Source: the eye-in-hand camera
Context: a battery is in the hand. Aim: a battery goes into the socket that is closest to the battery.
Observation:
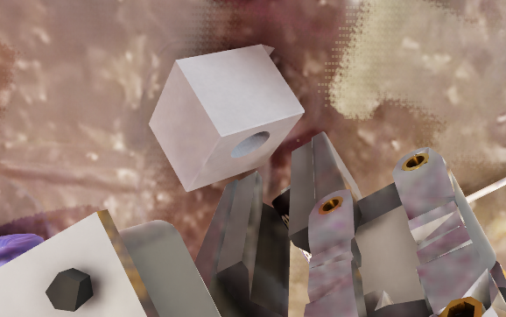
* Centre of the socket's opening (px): (250, 144)
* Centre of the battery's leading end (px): (286, 187)
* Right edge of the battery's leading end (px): (304, 176)
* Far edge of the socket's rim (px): (254, 150)
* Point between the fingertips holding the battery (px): (291, 189)
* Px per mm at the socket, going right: 3.0
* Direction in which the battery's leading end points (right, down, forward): [-0.53, -0.83, 0.15]
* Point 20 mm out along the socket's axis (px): (281, 195)
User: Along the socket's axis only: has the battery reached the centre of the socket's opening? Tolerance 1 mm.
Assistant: No
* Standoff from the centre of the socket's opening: 18.0 mm
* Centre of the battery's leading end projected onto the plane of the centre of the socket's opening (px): (259, 143)
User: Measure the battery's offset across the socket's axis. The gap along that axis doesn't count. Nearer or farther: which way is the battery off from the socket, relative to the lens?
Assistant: Farther
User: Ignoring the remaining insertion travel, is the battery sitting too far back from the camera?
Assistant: Yes.
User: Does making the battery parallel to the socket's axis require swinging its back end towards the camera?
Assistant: Yes
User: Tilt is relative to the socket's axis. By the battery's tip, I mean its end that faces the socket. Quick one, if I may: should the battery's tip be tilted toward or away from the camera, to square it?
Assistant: Away
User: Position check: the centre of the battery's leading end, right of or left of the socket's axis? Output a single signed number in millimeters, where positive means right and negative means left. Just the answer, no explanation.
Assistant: 2.8
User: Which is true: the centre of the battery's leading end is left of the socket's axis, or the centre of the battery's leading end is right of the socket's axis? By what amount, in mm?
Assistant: Right, 2.8 mm
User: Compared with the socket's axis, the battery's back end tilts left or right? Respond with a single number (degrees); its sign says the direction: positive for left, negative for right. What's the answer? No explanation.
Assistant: -1
